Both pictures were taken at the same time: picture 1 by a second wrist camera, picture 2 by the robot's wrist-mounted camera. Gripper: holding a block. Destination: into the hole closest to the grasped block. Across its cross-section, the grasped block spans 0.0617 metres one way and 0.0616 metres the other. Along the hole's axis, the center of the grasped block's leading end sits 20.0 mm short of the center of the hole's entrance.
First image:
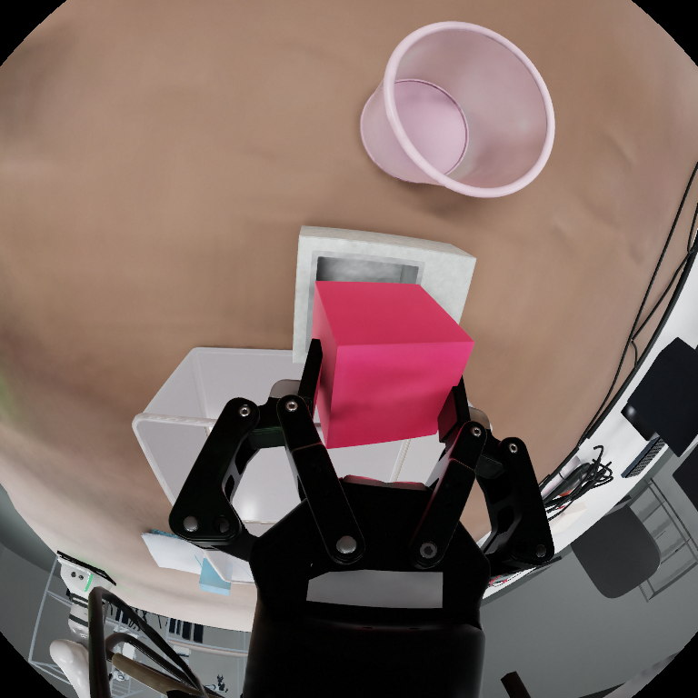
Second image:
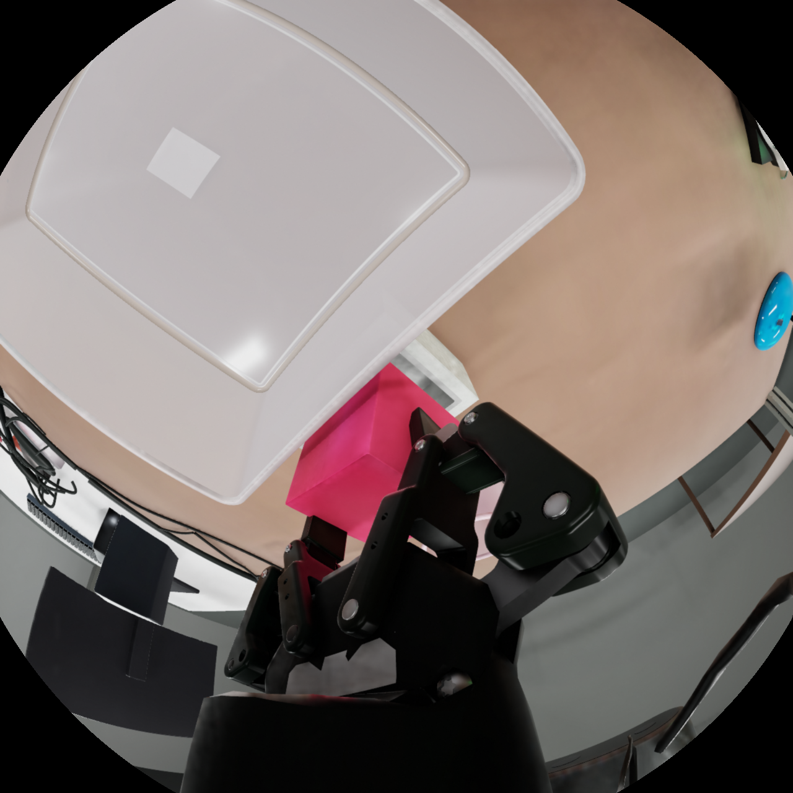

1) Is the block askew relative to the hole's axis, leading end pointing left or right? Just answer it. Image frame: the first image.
left
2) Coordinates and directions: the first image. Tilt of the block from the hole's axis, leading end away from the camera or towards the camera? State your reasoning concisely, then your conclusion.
Leading end at (362, 328)
50 mm back along its center line: (389, 383)
If it were straight, that would be at (378, 377)
The difference has a component of 9.8 px away from the camera
At about 1.65 px/mm, that's 9.8 / 1.65 = 5.9 mm
Its rear end leans asin(5.9 / 50) = 7° that way, so its leading end points towards the camera
=> towards
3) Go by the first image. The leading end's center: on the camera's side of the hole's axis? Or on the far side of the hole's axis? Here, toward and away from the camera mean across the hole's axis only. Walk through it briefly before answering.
The first image: leading end at (362, 328), hole at (363, 308)
The second image: leading end at (385, 418), hole at (386, 404)
Let g be the gap along the axis, d the offset away from the first image's camera, and s the offset to the right in the first image
s ≈ -4.7 mm
In the first image it looks 11.3 mm out along the axis: 0.42 g + 0.91 d + 0.02 s = 11.3
In the second image it looks 8.4 mm out along the axis: 0.64 g - 0.3 d + 0.71 s = 8.4
Solving: g = 19.9 mm, d = 3.3 mm
=> far side
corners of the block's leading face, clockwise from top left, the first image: (314, 280), (419, 283), (398, 366), (309, 371)
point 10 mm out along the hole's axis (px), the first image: (365, 314)
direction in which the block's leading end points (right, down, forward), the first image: [-0.22, -0.57, 0.79]
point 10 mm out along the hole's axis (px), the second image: (387, 414)
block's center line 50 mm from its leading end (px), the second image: (377, 491)
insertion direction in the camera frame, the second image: [-0.09, -0.61, 0.79]
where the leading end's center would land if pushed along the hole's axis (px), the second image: (383, 397)
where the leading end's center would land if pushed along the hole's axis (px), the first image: (357, 315)
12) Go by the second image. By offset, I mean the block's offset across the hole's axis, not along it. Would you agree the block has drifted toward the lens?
Yes
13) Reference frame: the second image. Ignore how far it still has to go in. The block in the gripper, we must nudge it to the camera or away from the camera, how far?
Away from the camera, 5.6 mm.
